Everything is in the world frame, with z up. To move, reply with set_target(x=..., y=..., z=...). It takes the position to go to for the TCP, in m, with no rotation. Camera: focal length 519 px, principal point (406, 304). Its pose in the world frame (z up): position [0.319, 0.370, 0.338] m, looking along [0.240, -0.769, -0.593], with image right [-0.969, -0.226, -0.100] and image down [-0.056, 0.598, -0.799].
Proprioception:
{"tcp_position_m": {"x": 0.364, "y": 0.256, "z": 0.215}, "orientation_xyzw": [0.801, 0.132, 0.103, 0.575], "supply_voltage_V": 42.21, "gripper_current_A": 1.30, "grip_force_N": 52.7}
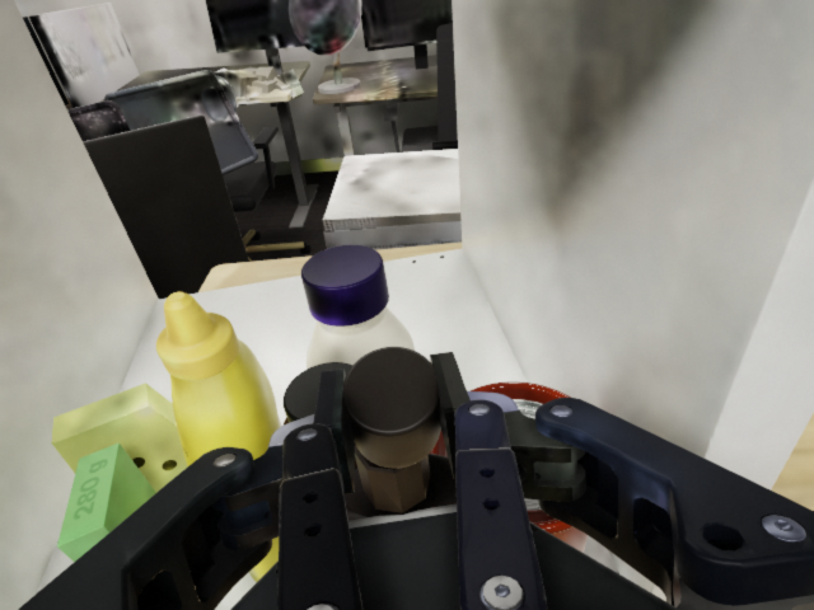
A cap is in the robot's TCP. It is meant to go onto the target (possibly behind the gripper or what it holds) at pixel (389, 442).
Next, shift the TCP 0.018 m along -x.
set_target(x=0.346, y=0.256, z=0.215)
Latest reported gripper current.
1.30 A
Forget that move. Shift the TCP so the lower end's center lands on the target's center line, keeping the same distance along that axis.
set_target(x=0.367, y=0.257, z=0.215)
